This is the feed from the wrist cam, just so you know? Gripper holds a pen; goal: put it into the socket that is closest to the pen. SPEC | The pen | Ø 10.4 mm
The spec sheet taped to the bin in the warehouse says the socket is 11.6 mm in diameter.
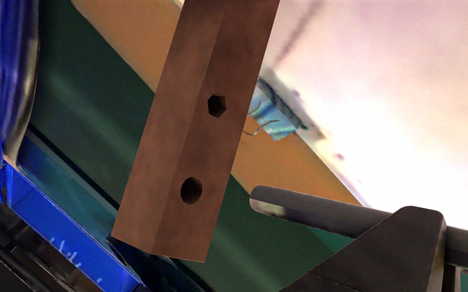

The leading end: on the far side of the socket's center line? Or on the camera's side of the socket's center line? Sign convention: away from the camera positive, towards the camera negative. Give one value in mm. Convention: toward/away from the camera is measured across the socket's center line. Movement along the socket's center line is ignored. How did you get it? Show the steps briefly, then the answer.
Leading end at [256, 197], socket at [191, 190]
Gap along the axis ≈ 32.4 mm
Pushed straight in, it lands at [199, 183]
Its miss has a component of 5.8 px away from the camera
Scale that way ≈ 1.85 px/mm
Offset = 5.8 / 1.85 = 3.1 mm
Answer: 3.1

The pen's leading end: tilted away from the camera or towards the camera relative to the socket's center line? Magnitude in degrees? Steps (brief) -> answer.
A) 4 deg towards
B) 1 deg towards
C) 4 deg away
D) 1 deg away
If it were straight, the pen would be seen about 48° from end-on
It's seen about 44° from end-on
Its back end leans 48 - 44 = 4° towards the camera, so its leading end points away from the camera
Answer: C
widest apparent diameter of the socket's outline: 29 px
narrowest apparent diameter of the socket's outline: 21 px
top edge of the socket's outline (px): [195, 176]
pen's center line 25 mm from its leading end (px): [309, 210]
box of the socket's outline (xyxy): [180, 176, 202, 204]
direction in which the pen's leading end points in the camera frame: [-0.64, -0.08, 0.76]
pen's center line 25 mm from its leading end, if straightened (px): [312, 211]
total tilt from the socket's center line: 4 deg
